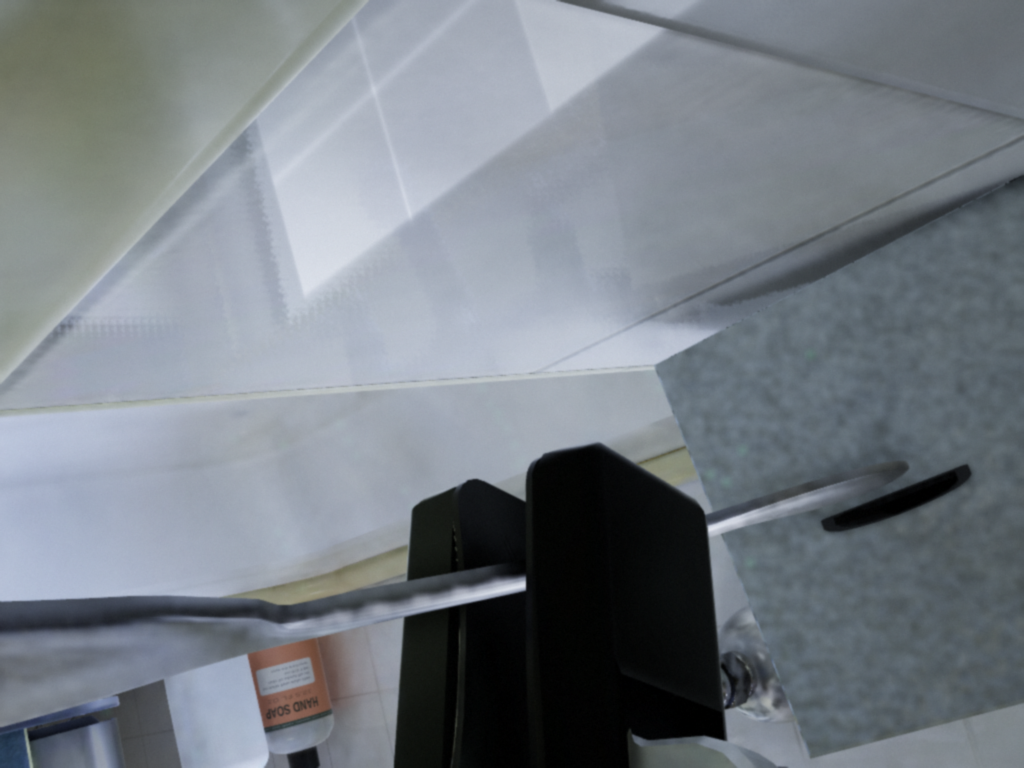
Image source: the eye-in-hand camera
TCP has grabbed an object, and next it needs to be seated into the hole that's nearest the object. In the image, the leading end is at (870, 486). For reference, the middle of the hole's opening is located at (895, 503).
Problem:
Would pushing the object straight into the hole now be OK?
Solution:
Not yet. Move the object 3.7 mm toward the bottom of the picture and 2.7 mm nearer to the camera. Then slide it straight in.
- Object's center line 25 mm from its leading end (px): (816, 495)
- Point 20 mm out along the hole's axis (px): (856, 513)
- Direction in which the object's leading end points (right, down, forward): [0.59, 0.02, 0.81]
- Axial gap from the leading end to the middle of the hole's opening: 1.7 mm
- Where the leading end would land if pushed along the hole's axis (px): (873, 485)
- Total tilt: 1°
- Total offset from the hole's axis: 4.5 mm
